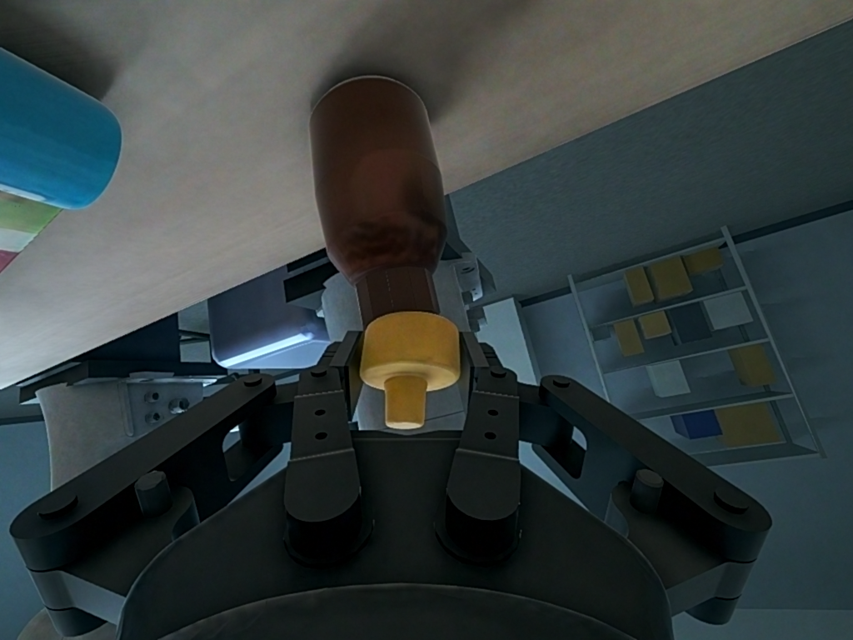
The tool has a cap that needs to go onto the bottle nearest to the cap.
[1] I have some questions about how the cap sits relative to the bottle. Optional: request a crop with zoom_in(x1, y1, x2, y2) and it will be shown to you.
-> zoom_in(330, 270, 520, 460)
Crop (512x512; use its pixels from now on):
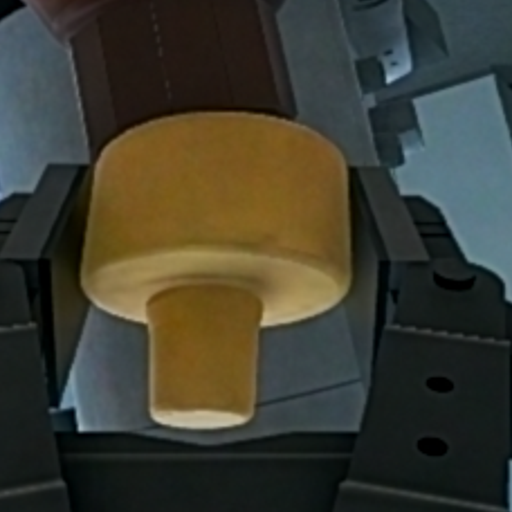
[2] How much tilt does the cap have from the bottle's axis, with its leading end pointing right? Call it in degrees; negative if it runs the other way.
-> 11
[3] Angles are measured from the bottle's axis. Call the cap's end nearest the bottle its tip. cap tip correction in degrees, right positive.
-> -11
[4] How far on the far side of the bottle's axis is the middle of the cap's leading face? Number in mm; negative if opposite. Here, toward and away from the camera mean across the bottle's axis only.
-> -2.3
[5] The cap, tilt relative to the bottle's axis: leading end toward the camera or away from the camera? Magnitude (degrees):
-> Away, 14°
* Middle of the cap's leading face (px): (222, 167)
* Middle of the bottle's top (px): (193, 138)
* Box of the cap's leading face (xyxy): [96, 108, 345, 214]
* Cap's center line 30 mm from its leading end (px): (220, 352)
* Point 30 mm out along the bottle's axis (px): (230, 320)
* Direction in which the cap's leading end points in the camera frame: [-0.01, -0.89, 0.45]
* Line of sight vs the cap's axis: 65°
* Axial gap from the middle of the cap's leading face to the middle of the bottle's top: 6.1 mm
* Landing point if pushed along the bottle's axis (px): (214, 130)
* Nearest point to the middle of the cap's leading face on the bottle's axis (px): (200, 174)
